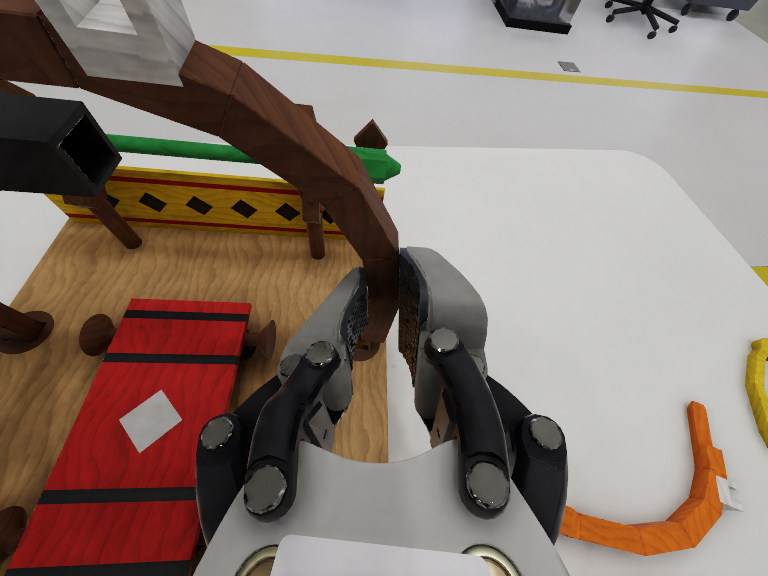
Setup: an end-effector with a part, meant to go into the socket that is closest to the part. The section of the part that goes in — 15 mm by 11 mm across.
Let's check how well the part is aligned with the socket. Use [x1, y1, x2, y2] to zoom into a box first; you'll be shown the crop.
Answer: [340, 280, 440, 380]
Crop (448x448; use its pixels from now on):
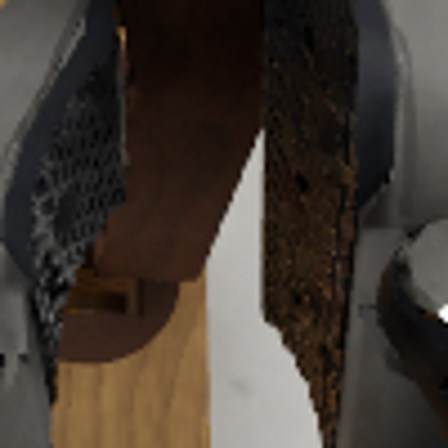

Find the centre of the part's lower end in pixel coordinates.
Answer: [145, 251]

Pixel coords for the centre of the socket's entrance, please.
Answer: [88, 273]

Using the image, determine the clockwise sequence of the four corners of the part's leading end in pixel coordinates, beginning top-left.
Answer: [99, 218], [190, 221], [190, 283], [98, 281]

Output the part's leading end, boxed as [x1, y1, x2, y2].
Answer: [98, 218, 190, 283]

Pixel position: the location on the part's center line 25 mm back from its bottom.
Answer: [161, 191]

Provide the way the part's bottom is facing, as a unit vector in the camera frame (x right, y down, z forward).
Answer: [-0.12, 0.45, 0.89]

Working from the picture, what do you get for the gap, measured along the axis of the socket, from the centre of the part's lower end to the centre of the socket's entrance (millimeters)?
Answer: 6.8

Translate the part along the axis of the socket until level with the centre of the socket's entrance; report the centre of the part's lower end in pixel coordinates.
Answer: [141, 267]

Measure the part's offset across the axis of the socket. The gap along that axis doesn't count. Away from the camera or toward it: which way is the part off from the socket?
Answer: away

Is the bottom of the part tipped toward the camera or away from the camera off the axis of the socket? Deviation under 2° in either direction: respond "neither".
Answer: away
